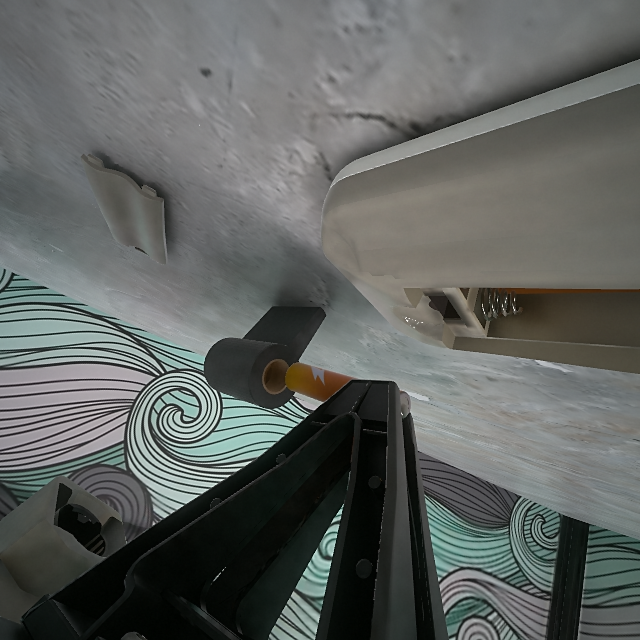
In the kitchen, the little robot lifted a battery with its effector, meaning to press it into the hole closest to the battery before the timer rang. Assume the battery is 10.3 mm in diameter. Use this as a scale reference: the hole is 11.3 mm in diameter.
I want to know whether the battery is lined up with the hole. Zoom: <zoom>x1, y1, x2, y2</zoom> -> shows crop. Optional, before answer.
<zoom>220, 310, 360, 450</zoom>
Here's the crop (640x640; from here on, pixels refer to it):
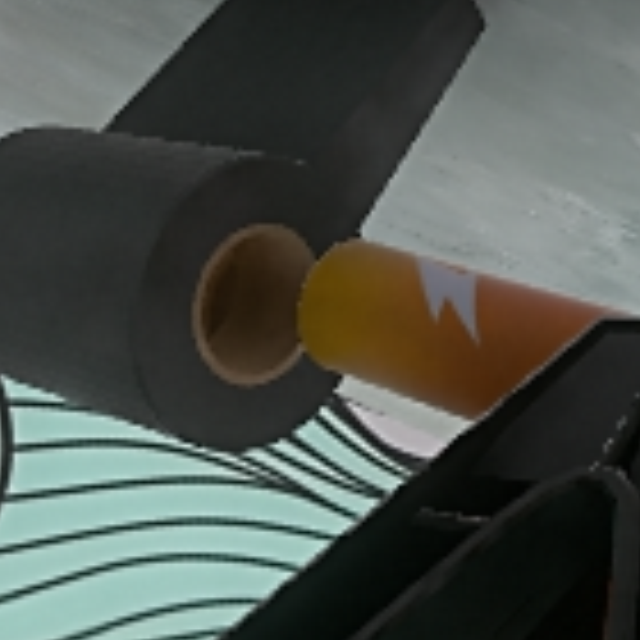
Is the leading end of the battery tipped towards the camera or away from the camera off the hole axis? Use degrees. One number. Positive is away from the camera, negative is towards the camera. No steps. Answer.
-2
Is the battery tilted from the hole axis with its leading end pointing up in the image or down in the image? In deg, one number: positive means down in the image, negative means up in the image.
-3
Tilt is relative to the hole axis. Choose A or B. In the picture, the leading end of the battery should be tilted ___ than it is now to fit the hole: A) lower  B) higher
A
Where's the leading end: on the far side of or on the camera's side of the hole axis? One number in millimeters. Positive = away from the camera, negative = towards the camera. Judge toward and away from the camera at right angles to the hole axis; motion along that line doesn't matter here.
+3.0
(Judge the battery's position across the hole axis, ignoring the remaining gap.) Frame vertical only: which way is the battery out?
Toward the top
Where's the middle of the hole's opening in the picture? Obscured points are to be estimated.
(259, 304)
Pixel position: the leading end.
(342, 302)
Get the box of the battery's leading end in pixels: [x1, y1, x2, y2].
[291, 237, 390, 367]
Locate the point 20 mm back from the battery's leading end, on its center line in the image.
(535, 364)
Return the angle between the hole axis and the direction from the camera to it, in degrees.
40°
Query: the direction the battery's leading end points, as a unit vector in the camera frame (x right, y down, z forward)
[-0.72, -0.10, 0.69]
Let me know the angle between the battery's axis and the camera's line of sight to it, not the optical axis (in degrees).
44°
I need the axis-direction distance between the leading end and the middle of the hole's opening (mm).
6.1 mm
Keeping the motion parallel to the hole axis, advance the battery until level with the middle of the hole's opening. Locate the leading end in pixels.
(292, 290)
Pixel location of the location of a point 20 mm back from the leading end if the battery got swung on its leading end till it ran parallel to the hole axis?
(534, 346)
